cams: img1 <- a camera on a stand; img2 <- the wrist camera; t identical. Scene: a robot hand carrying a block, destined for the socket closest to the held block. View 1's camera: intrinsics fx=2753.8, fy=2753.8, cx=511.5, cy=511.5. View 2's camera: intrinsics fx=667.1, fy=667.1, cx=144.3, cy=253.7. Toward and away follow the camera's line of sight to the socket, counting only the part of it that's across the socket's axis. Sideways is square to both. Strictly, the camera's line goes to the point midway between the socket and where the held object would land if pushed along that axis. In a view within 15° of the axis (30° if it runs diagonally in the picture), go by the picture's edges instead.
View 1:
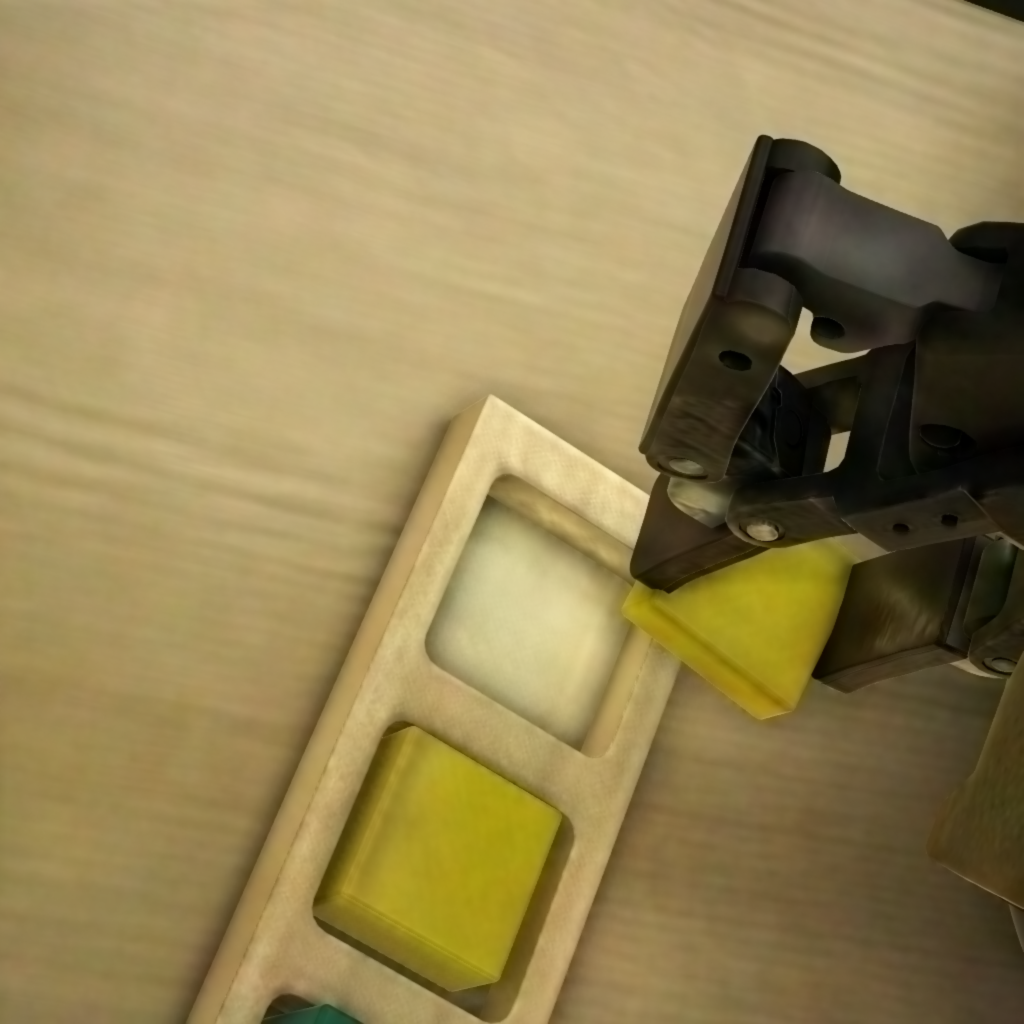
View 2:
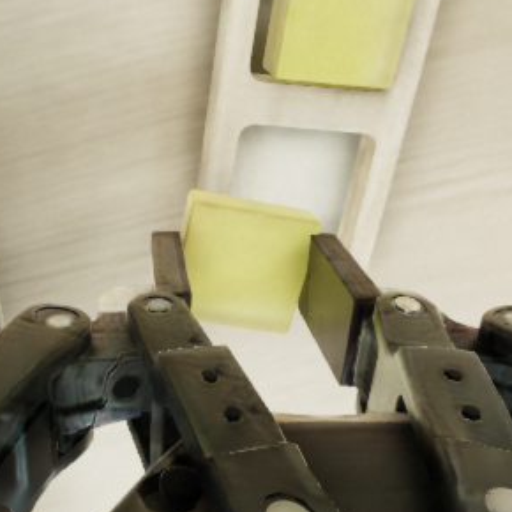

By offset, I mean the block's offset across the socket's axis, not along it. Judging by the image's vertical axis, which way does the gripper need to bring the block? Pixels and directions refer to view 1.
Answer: Up
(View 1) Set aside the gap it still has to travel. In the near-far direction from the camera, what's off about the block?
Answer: It's too far from the camera.
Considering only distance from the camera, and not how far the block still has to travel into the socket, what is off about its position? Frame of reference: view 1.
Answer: It is too far from the camera
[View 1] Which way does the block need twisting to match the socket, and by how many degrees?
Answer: Counterclockwise, 6°
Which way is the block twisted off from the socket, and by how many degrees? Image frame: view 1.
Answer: Clockwise, 6°
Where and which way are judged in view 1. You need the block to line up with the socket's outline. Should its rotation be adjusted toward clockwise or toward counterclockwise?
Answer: It should be adjusted toward counterclockwise.
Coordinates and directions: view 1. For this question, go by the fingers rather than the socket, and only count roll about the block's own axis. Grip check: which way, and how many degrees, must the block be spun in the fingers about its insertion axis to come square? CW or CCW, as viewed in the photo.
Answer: CCW 10°
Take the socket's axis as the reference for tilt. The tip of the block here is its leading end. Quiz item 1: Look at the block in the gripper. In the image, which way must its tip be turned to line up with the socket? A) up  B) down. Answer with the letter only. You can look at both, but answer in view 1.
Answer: B
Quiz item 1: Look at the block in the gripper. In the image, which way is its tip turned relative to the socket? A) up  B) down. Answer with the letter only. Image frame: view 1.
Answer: A
